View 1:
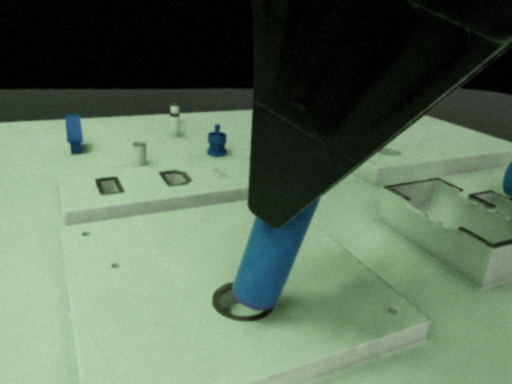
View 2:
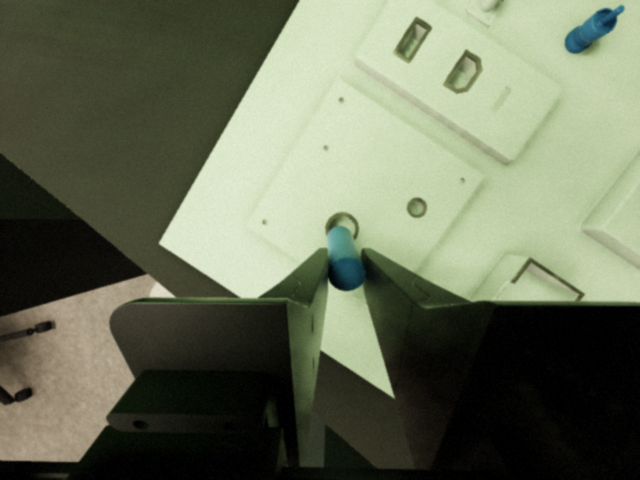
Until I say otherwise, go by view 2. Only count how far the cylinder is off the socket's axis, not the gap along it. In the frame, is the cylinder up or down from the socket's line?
It's down from the line in the frame.
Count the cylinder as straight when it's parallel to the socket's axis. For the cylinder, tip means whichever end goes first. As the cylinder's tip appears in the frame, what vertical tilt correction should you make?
Tip tilted down
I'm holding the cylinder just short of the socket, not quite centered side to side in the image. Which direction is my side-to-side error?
Leftward.
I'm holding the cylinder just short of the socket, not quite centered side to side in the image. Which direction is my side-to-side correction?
Rightward.
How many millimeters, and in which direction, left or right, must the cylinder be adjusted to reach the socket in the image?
1.7 mm, right
